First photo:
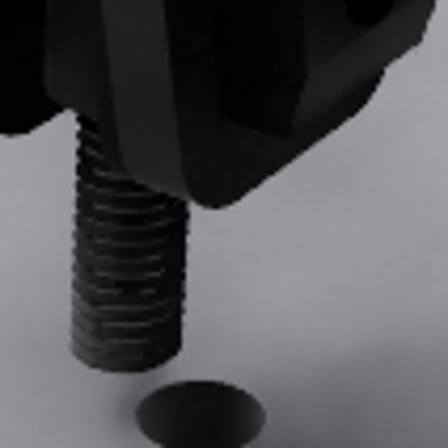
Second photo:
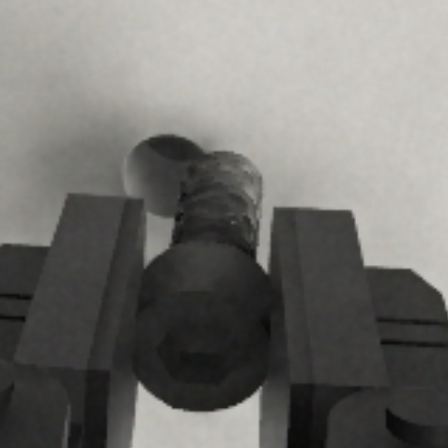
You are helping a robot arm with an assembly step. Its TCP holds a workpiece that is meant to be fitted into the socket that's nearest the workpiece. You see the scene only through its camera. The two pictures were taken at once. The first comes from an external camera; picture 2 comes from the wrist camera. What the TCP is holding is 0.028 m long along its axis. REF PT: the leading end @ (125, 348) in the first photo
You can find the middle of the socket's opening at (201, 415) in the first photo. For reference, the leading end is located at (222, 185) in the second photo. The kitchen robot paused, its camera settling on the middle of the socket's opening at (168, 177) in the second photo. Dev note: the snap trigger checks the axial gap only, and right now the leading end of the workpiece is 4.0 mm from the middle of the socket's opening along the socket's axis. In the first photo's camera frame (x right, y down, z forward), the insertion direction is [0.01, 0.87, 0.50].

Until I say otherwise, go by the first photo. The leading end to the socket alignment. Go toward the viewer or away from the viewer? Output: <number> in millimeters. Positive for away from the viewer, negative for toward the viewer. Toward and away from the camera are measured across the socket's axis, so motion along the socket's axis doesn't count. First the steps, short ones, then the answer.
The first photo: leading end at (125, 348), socket at (201, 415)
The second photo: leading end at (222, 185), socket at (168, 177)
Let g be the gap along the axis, d the offset away from the first photo's camera, and s the offset to the right in the first photo
s ≈ -5.3 mm
In the first photo it looks 4.7 mm out along the axis: 0.82 g + 0.57 d + 0.01 s = 4.7
In the second photo it looks 5.4 mm across the axis (right is positive): 0.77 d - 0.64 s = 5.4
Solving: g = 4.0 mm, d = 2.6 mm
Final answer: -2.6
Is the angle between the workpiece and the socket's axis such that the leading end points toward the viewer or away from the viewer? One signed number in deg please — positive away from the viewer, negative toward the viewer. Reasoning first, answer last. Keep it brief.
If it were straight, the workpiece would be seen about 57° from end-on
It's seen about 61° from end-on
Its tail end leans 61 - 57 = 4° away from the viewer, so its leading end points toward the viewer
Final answer: -4
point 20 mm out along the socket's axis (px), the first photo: (203, 167)
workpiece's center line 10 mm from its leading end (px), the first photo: (131, 222)
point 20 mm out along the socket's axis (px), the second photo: (144, 271)
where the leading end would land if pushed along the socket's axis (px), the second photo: (225, 168)
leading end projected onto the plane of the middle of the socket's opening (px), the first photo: (126, 394)
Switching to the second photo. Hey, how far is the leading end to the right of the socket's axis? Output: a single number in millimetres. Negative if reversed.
5.4
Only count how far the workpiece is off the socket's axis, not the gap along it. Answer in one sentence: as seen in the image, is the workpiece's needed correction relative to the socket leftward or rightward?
Its needed correction is leftward.
